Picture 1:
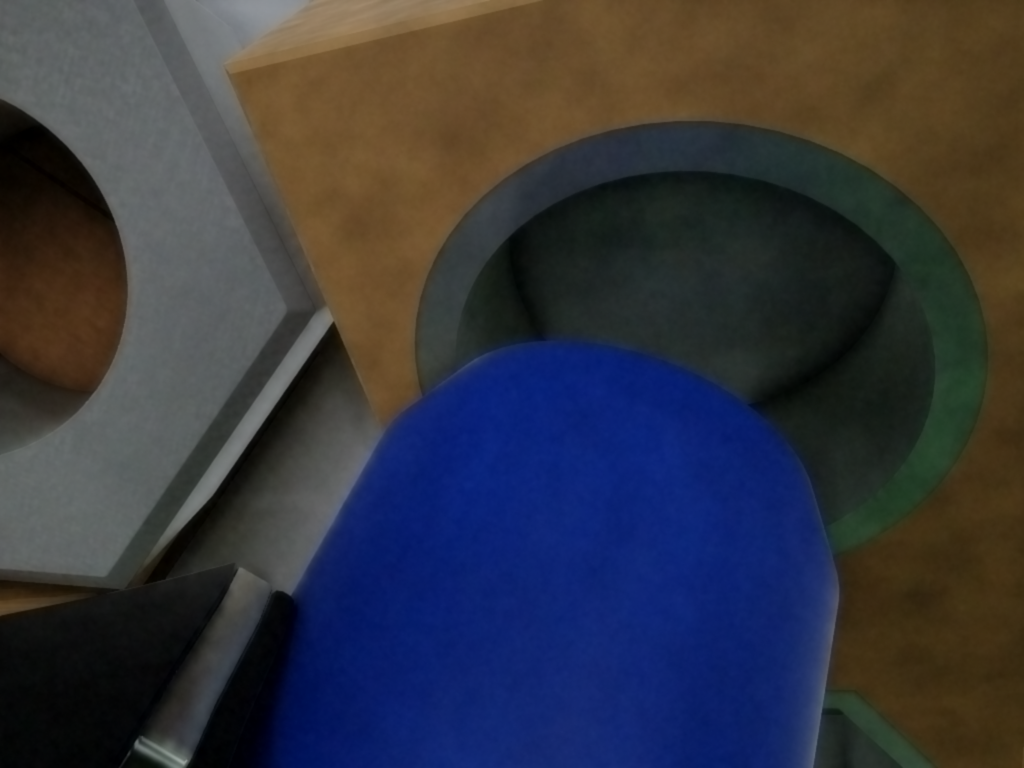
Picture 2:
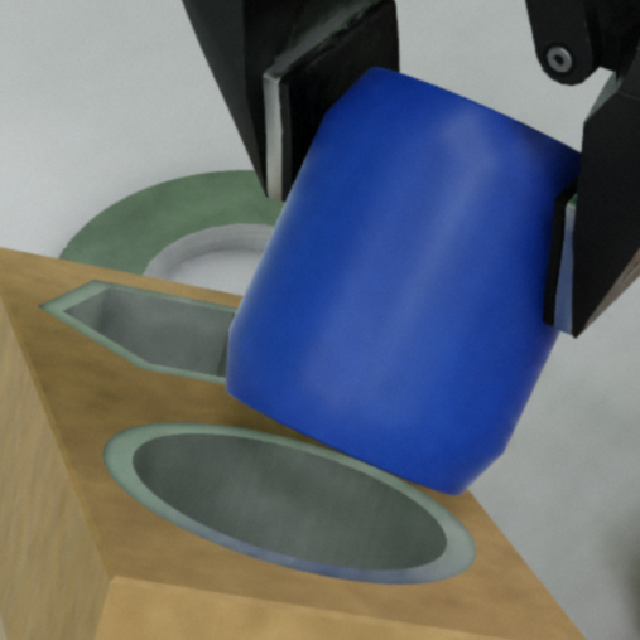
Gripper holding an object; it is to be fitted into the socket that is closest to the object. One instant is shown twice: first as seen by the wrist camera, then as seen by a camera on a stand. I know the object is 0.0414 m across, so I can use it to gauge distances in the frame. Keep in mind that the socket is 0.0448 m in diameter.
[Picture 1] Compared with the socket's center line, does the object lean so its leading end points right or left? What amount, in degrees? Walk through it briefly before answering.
Leading end at (616, 476)
20 mm back along its center line: (546, 671)
If it were straight, that would be at (586, 652)
The difference has a component of 38.8 px left
At about 12.86 px/mm, that's 38.8 / 12.86 = 3.0 mm
Its rear end leans asin(3.0 / 20) = 9° that way, so its leading end points right
Answer: 9° right
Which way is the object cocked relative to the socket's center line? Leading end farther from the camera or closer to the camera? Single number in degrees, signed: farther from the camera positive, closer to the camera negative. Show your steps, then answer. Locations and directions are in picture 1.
If it were straight, the object would be seen about 43° from end-on
It's seen about 56° from end-on
Its rear end leans 56 - 43 = 13° farther from the camera, so its leading end points closer to the camera
Answer: -13
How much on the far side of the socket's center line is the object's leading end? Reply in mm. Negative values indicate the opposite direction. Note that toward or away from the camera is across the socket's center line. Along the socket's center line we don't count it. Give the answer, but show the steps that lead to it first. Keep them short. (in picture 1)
Picture 1: leading end at (616, 476), socket at (681, 390)
Picture 2: leading end at (341, 442), socket at (290, 498)
Let g be the gap along the axis, d the offset away from picture 1's camera, and s the offset to the right in picture 1
s ≈ -5.0 mm
In picture 1 it looks 8.6 mm out along the axis: 0.6 g + 0.8 d + 0.04 s = 8.6
In picture 2 it looks 9.4 mm out along the axis: 0.95 g + 0.32 d - 0.02 s = 9.4
Solving: g = 8.1 mm, d = 4.9 mm
Answer: +4.9
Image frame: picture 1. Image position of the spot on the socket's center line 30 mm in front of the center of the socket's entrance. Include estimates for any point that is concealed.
(656, 643)
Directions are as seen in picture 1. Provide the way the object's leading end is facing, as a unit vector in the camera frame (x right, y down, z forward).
[0.35, -0.72, 0.60]
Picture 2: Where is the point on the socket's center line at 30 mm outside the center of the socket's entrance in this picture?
(350, 293)
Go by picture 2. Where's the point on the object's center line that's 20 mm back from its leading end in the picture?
(402, 310)
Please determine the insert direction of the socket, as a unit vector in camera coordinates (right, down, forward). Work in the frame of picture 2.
[-0.25, 0.90, 0.36]
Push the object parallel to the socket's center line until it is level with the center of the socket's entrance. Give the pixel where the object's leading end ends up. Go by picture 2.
(325, 496)
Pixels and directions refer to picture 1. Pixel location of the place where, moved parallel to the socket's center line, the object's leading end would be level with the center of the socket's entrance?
(625, 421)
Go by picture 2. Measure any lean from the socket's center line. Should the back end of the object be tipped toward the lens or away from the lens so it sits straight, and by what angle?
Toward the lens, 13°
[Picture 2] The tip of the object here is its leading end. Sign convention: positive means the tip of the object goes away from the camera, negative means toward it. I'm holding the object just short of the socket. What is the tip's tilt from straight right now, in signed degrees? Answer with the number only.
-13
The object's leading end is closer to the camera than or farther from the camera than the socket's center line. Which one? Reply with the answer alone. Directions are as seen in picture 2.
Farther
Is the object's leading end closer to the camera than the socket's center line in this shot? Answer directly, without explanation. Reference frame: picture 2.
No
